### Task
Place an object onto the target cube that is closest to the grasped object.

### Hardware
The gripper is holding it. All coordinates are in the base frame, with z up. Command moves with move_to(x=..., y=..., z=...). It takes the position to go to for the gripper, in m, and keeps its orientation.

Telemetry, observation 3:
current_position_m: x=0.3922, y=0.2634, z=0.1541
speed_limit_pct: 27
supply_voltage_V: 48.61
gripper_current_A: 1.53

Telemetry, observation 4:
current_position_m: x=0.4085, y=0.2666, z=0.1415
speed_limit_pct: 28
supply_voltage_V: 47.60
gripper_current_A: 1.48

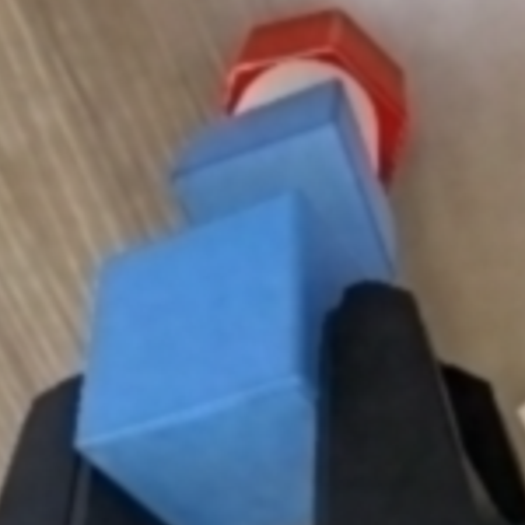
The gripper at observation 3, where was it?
x=0.3922, y=0.2634, z=0.1541
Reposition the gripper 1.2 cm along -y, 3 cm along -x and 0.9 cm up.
move_to(x=0.3785, y=0.2546, z=0.1505)
